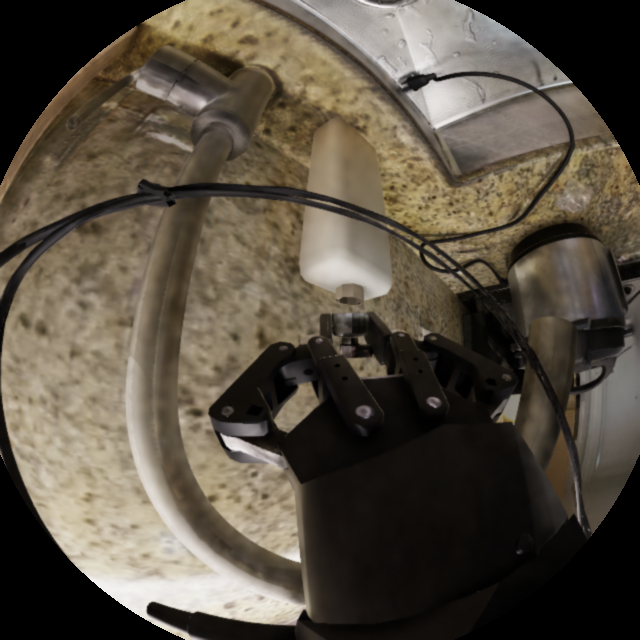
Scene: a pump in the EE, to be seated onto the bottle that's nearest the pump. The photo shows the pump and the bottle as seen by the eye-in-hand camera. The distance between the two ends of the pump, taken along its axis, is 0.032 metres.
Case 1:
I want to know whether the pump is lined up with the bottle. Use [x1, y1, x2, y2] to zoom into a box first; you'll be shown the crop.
[300, 270, 400, 370]
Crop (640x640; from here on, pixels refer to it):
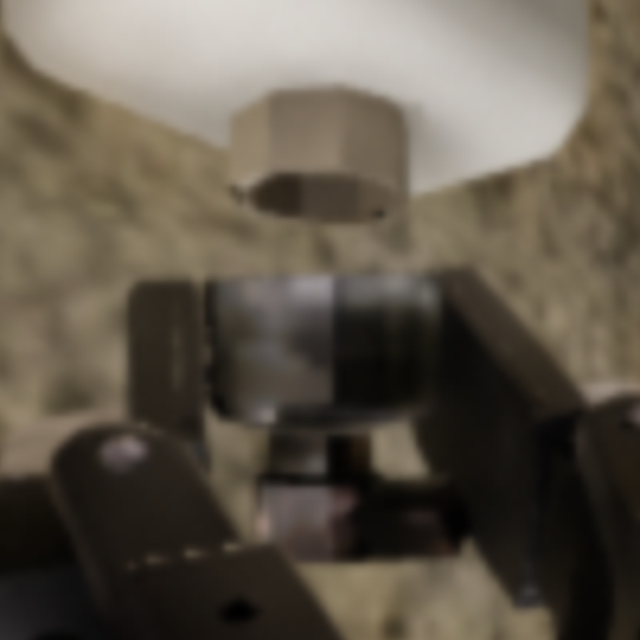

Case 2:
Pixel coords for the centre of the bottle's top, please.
(319,197)

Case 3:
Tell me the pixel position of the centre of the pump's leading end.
(321,270)

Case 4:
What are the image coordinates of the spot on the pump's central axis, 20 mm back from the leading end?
(319,457)

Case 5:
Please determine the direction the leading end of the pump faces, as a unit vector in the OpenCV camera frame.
[0.00, -1.00, -0.06]

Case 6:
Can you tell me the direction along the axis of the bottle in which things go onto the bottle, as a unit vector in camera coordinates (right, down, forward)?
[0.05, -0.97, 0.25]

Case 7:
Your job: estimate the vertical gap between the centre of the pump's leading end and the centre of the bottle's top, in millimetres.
8 mm

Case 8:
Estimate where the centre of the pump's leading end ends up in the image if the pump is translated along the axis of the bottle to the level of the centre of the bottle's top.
(322,197)

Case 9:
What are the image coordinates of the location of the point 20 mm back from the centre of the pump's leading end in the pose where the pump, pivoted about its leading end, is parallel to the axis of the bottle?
(316,456)

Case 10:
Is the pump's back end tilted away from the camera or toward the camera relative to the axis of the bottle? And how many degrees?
Away, 18°

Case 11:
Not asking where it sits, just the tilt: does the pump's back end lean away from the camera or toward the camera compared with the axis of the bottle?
Away

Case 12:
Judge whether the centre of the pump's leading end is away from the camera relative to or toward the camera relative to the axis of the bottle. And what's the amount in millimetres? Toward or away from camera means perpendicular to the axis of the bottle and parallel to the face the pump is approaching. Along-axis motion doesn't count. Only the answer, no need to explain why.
0 mm

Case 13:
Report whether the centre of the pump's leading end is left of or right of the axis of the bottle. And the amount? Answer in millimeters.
0 mm

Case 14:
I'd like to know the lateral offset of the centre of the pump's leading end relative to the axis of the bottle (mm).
0 mm
